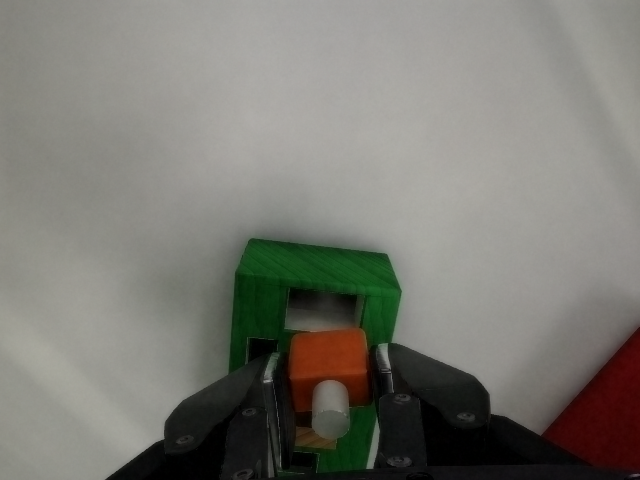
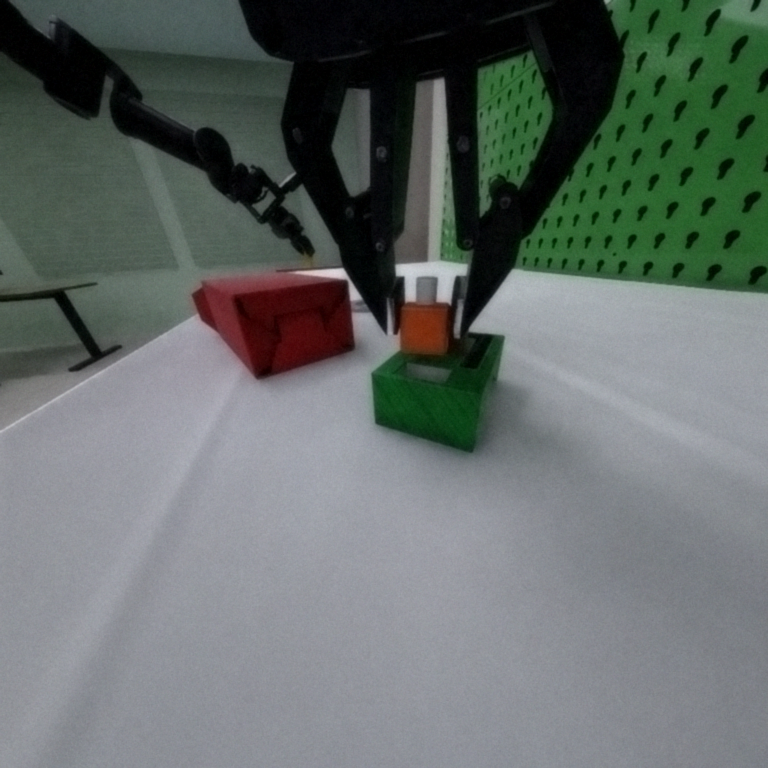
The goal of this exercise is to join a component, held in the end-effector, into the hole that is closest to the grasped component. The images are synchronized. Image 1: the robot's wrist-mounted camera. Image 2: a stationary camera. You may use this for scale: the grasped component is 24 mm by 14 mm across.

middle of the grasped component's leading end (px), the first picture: x=329, y=345
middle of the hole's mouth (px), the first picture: x=324, y=313
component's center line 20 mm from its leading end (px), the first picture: x=330, y=384
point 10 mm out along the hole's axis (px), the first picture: x=324, y=328
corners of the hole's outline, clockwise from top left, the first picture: x=287, y=287, x=365, y=296, x=358, y=338, x=283, y=330
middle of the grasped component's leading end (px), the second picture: x=423, y=350
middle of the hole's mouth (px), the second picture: x=423, y=371
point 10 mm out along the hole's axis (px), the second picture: x=423, y=353
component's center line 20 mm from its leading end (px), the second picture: x=425, y=312
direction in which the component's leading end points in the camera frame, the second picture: [0.03, 0.88, 0.47]
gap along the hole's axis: 8.8 mm
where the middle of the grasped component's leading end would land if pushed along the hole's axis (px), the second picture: x=423, y=365
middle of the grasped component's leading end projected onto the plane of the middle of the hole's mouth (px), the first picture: x=329, y=331
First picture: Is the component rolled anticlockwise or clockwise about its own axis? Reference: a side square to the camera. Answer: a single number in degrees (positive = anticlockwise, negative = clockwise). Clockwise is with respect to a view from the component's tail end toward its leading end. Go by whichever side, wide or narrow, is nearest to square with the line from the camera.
5.3
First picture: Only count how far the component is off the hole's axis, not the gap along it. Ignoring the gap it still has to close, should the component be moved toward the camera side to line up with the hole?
Yes
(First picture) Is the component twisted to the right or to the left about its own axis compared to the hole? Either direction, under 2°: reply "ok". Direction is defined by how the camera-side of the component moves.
left
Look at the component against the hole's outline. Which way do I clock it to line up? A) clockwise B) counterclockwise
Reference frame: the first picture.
A
